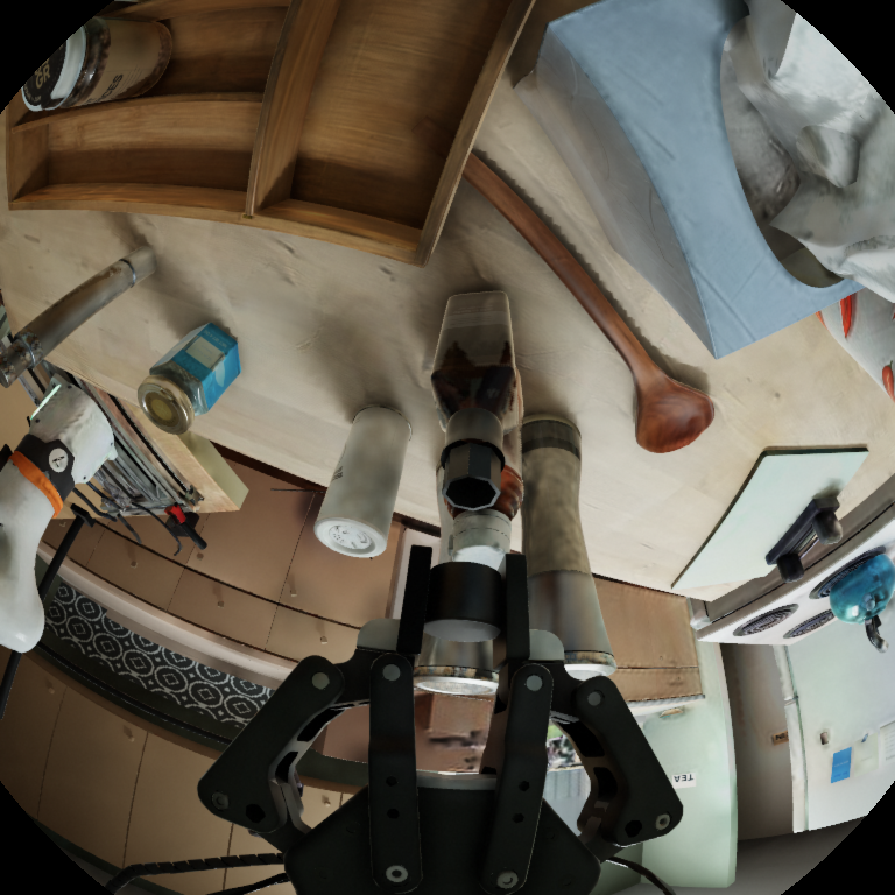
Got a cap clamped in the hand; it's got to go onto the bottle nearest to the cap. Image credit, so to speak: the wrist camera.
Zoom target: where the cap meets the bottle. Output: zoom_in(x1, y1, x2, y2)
zoom_in(330, 430, 580, 680)
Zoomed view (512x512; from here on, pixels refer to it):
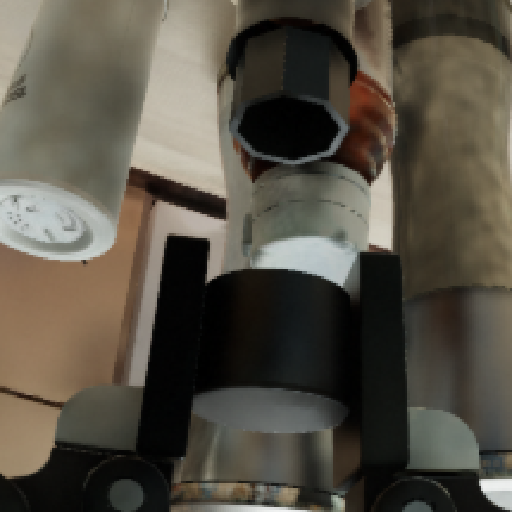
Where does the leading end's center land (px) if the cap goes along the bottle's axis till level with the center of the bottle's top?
[285, 168]
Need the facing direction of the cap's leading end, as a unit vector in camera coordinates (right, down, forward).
[0.09, -0.72, 0.69]
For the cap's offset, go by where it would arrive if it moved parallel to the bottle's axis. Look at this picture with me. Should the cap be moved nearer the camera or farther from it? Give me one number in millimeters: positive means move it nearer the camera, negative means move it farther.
+12.0 mm
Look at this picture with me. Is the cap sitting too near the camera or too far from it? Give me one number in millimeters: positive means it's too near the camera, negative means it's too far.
-12.0 mm
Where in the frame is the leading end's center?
[276, 301]
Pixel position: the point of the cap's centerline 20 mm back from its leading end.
[268, 411]
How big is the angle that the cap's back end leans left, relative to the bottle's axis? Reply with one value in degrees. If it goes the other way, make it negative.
0
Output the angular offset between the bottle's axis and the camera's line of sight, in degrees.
52°
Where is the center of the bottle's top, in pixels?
[287, 129]
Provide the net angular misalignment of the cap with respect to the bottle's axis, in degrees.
1°
